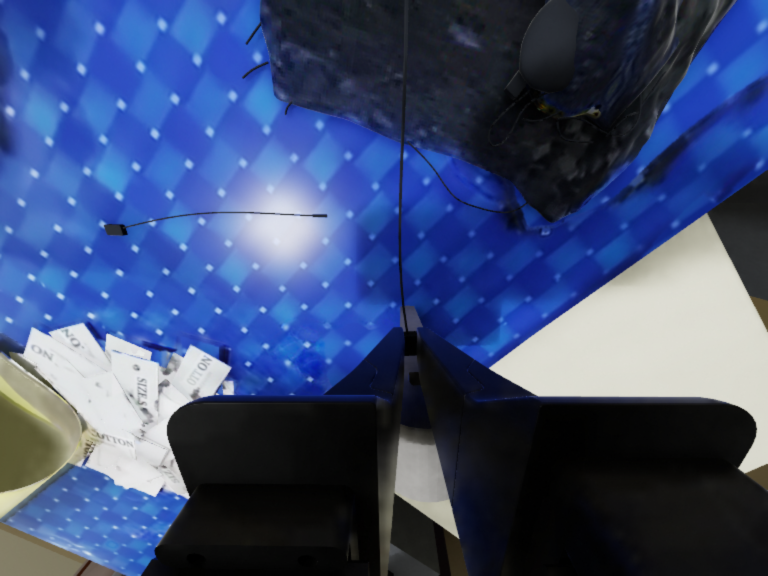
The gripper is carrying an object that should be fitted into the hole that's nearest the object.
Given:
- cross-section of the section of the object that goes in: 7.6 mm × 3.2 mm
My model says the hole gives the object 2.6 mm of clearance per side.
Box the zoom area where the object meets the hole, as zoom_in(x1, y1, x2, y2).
zoom_in(330, 290, 470, 430)
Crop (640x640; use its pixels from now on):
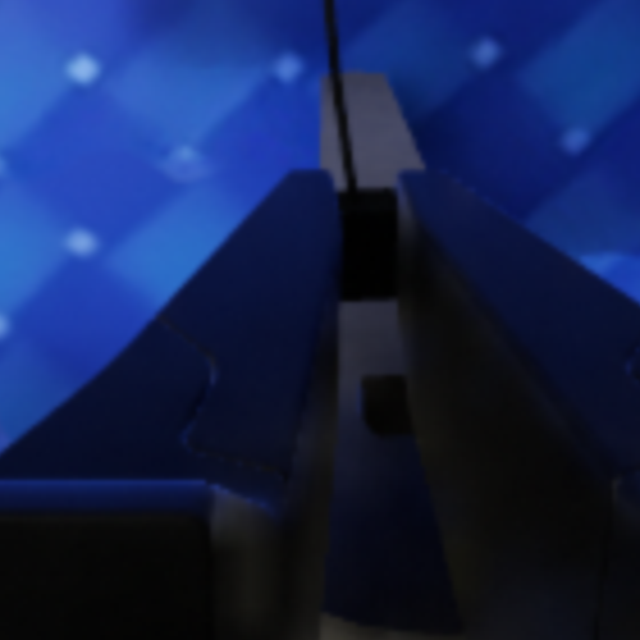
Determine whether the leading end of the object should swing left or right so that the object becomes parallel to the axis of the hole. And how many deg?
Right, 4°
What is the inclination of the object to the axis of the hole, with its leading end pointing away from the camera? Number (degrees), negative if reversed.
8
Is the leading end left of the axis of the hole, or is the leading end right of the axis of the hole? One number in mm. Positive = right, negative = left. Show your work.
Leading end at [361, 291], hole at [421, 402]
Gap along the axis ≈ 10.8 mm
Pushed straight in, it lands at [365, 384]
Its miss has a component of 55.7 px left
Scale that way ≈ 10.4 px/mm
Offset = 55.7 / 10.4 = 5.4 mm
=> -5.4
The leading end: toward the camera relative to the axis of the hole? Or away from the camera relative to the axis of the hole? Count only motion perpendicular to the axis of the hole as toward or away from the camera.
Away
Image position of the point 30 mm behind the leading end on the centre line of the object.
[373, 17]
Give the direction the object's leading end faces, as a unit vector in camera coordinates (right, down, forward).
[0.02, 0.88, 0.48]
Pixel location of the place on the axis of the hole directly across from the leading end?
[419, 307]
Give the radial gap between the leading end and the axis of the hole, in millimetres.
5.9 mm
